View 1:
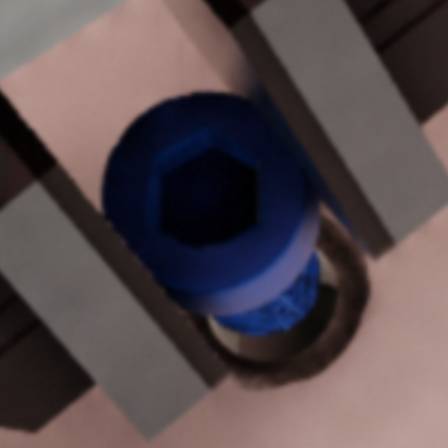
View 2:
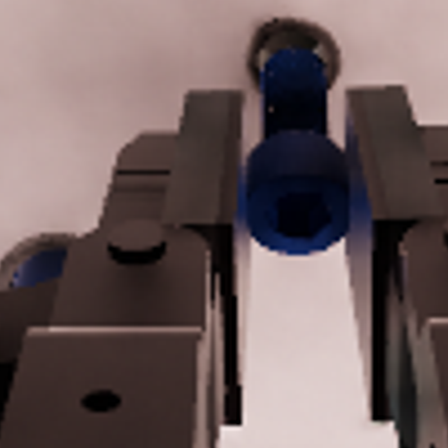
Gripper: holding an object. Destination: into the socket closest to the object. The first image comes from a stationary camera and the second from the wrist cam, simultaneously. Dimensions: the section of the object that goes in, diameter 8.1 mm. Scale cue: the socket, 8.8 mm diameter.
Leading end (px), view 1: x=257, y=275
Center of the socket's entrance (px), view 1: x=271, y=296
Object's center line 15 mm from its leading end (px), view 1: x=229, y=231
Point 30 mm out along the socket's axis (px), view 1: x=166, y=140
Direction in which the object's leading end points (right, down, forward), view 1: [0.13, 0.17, 0.98]
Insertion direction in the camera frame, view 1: [0.22, 0.31, 0.92]
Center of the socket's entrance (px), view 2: x=292, y=61
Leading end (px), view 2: x=293, y=70
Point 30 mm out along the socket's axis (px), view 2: x=300, y=176
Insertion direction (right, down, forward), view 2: [-0.01, -0.35, 0.94]
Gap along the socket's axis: 3.5 mm
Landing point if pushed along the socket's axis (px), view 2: x=292, y=59
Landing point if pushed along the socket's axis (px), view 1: x=269, y=292
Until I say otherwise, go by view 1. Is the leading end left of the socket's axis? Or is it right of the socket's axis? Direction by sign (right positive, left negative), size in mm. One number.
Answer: -0.1
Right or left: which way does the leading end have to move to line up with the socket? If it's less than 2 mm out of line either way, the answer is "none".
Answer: none
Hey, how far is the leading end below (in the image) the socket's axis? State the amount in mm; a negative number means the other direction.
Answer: -0.3
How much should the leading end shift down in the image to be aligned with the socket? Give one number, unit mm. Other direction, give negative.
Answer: 0.3
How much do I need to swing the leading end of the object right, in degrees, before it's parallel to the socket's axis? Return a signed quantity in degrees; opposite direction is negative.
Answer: 6
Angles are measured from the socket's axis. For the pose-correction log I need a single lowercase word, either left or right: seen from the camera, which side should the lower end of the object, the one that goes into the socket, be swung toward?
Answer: right
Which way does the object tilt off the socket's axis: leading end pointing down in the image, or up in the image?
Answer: Up
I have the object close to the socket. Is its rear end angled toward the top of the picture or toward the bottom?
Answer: Bottom
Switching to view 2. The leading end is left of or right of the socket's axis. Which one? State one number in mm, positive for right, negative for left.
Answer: 0.1
